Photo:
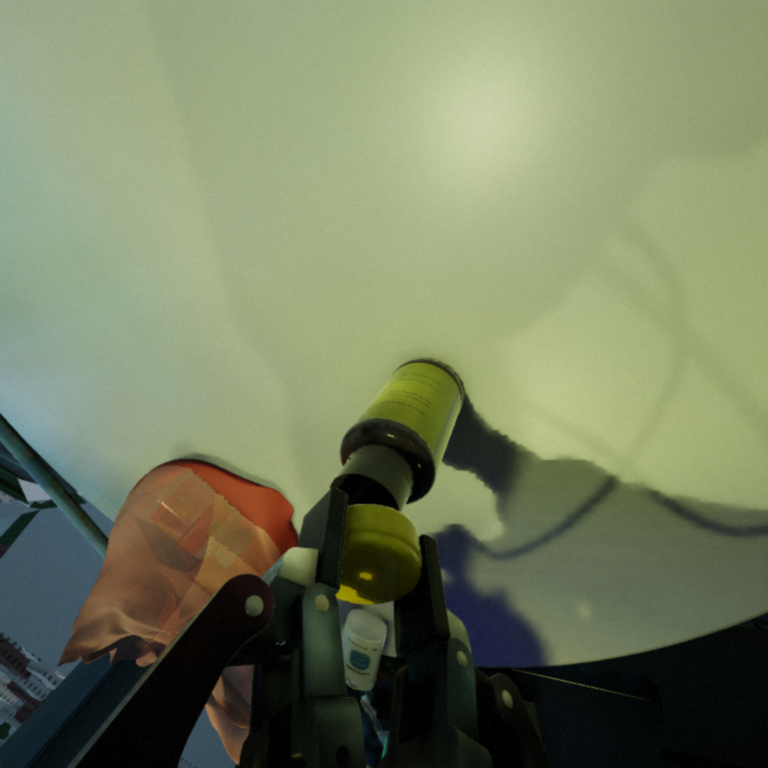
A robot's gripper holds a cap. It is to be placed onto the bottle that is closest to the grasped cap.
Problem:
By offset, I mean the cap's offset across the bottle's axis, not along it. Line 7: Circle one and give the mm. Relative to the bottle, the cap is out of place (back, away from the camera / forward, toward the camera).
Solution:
Back, away from the camera, 1.1 mm
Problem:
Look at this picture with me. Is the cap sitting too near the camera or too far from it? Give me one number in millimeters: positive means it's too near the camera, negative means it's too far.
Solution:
-1.1 mm
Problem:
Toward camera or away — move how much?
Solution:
1.1 mm toward the camera.
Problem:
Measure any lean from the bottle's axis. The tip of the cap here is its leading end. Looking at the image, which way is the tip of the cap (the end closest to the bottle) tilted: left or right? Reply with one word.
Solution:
left
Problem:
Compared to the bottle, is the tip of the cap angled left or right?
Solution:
Left.
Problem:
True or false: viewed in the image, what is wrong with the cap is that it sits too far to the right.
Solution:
True
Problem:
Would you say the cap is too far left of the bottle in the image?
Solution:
No
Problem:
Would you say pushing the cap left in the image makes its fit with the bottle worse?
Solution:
No
